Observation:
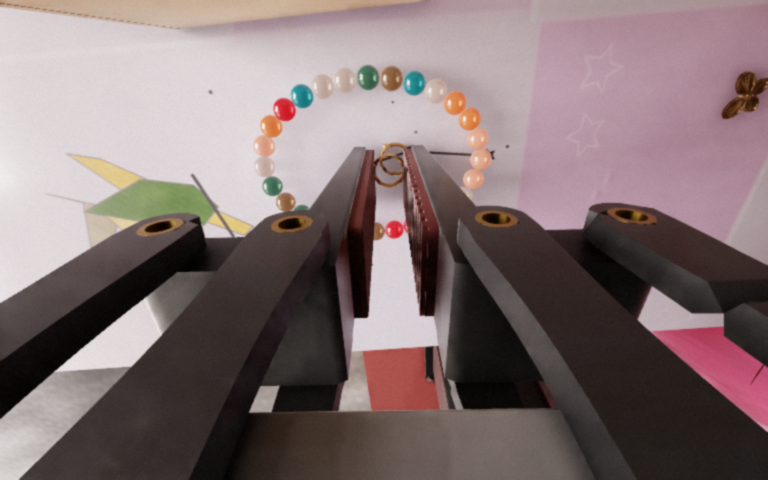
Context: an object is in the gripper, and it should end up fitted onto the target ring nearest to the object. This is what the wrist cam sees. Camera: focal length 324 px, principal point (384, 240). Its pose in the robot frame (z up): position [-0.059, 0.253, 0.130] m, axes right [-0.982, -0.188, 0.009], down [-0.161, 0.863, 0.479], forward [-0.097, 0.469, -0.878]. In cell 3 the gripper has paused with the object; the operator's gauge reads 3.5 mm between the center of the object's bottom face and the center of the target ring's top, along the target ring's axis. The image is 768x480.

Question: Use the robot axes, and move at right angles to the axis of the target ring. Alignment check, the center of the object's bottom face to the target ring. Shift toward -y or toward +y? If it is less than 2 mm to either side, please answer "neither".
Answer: -y
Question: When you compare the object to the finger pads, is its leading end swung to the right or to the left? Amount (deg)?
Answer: Hard to tell from this view: probably between 5° left and 32° right. I'd look again from closer, or from another side.
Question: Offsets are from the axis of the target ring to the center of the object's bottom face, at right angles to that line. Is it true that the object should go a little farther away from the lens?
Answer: No
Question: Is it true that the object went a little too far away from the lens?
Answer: Yes
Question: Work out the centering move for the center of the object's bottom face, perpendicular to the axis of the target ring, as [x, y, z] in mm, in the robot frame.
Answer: [-1.3, -3.3, 0.0]
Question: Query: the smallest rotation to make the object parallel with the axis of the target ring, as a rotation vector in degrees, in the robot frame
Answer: [-1, -1, 0]
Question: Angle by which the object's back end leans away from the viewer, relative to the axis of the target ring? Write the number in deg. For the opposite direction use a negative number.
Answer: -2
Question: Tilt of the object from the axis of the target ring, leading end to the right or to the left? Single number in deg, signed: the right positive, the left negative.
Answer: 0
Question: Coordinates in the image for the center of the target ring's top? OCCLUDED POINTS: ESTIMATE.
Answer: (394, 159)
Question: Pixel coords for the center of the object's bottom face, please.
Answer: (390, 169)
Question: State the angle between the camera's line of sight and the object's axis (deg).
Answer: 15°
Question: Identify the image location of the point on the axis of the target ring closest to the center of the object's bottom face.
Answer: (395, 161)
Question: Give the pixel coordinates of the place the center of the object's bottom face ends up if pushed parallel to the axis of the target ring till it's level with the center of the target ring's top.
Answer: (389, 166)
